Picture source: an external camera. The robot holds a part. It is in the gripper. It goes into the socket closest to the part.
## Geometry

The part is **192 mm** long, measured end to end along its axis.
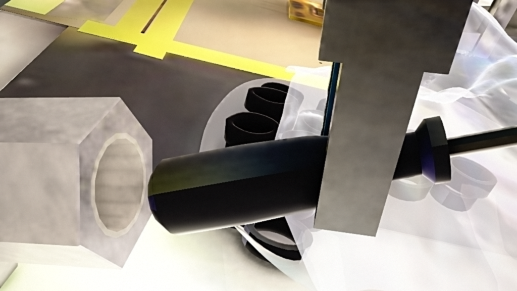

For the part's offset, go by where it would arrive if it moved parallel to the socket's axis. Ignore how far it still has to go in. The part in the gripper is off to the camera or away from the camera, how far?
Away from the camera, 2.8 mm.
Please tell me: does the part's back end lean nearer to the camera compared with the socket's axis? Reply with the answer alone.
yes
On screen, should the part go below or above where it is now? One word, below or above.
above
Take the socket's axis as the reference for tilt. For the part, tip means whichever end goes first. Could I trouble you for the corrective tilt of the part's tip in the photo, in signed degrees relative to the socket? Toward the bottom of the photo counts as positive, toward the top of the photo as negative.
-10.8°
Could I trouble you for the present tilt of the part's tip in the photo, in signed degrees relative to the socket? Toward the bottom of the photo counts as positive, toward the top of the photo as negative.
+10.8°
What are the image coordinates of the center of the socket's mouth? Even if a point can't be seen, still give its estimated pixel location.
(121, 184)
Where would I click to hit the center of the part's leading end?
(163, 197)
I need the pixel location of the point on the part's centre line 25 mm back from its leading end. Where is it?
(231, 185)
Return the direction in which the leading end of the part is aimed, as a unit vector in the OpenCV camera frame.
[-0.94, 0.19, 0.29]
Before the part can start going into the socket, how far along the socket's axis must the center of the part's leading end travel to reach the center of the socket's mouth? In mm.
13.9 mm
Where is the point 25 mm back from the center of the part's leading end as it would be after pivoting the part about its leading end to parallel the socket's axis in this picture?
(235, 200)
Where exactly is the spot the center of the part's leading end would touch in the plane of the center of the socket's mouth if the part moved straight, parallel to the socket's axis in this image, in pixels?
(124, 196)
